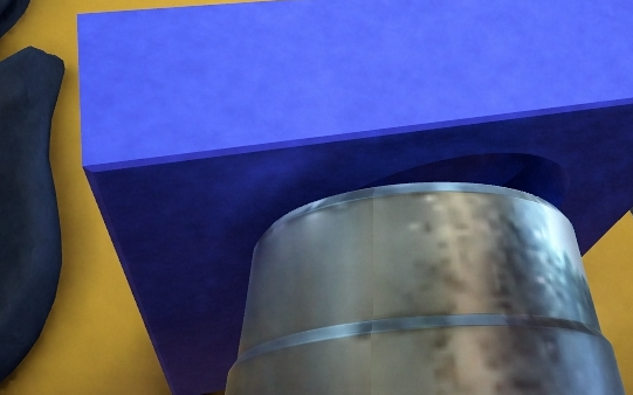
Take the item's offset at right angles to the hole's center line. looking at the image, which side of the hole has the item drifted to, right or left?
left
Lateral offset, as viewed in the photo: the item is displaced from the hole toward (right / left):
Left
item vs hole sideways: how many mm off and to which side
3.4 mm, left
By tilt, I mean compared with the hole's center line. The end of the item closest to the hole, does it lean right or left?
It leans right.
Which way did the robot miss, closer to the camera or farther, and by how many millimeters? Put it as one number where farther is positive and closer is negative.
-16.3 mm
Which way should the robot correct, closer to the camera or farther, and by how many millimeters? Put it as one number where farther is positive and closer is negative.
+16.3 mm
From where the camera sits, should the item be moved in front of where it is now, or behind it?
behind
